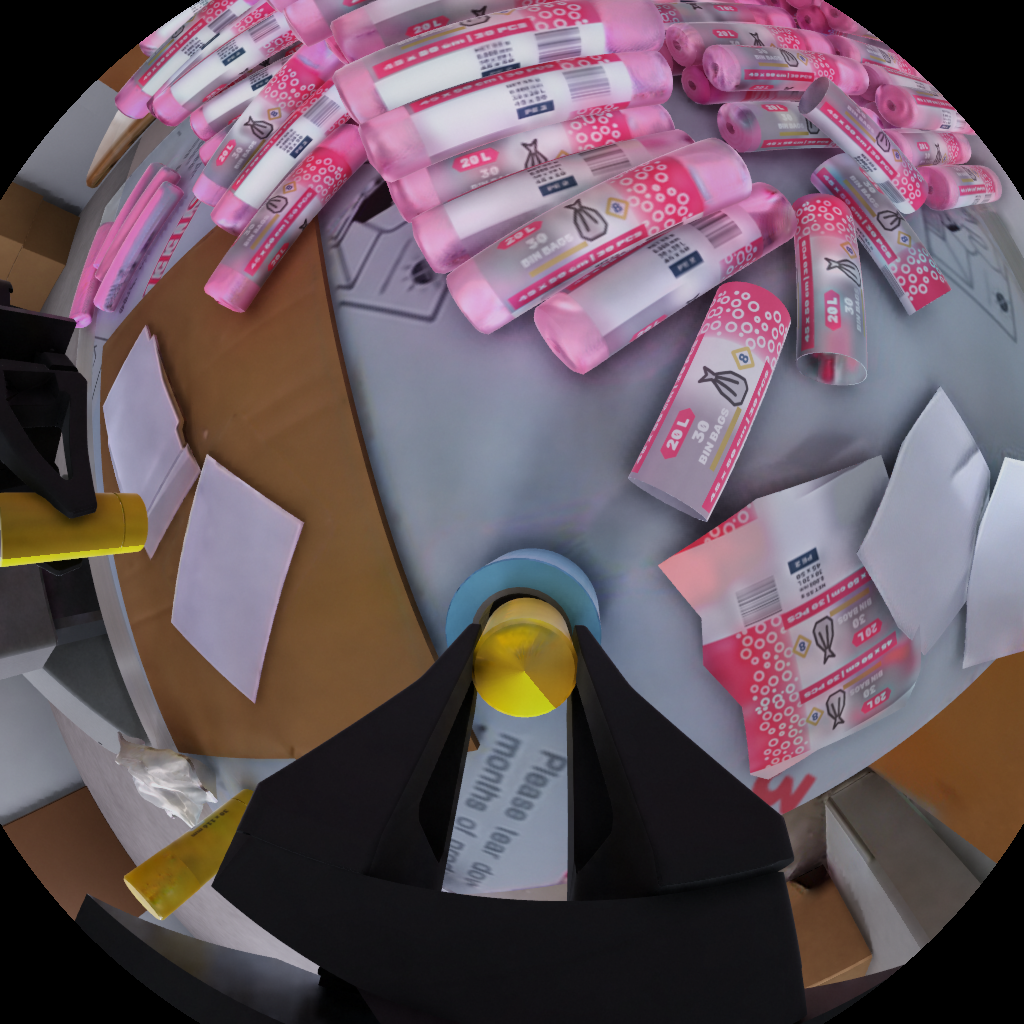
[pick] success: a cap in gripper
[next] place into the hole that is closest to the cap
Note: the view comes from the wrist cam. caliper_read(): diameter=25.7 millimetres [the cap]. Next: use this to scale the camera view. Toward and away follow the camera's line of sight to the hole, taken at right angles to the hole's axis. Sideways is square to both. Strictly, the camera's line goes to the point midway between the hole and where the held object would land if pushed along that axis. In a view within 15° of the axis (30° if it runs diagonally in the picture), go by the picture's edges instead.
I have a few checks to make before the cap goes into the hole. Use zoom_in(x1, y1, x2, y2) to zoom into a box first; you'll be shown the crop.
zoom_in(450, 560, 610, 720)
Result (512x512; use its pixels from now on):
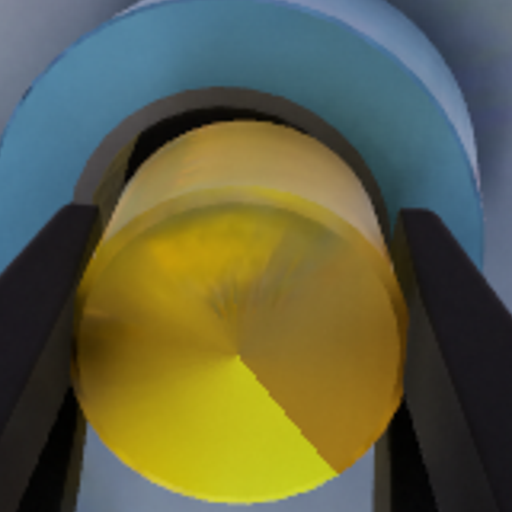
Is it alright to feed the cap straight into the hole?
No. Swing the cap's tail end 5 degrees to the left and 6 degrees away from the viewer, pivoting on its leading end. Move the cap 1.8 mm to the left and 1.0 mm away from the viewer. Then guide it straight in.
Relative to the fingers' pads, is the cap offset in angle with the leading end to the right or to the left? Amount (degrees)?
0 degrees
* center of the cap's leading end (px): (244, 252)
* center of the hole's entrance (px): (227, 246)
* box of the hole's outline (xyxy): [87, 107, 370, 376]
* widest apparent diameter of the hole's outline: 287 px
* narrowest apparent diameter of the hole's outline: 266 px
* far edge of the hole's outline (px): (170, 362)
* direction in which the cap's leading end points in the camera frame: [0.05, 0.04, 1.00]
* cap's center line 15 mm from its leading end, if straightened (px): (219, 307)
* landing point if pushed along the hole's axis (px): (247, 245)
